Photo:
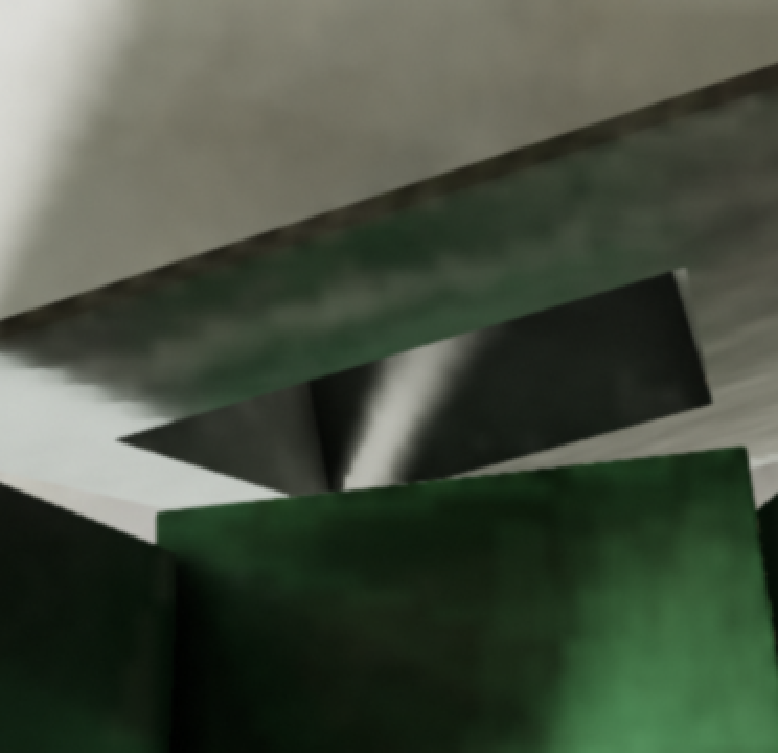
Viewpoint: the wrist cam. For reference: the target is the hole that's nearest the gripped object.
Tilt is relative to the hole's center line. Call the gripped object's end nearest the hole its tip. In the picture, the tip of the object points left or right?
right

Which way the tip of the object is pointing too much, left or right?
It points too much to the right.

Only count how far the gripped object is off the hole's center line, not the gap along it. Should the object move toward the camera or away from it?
toward
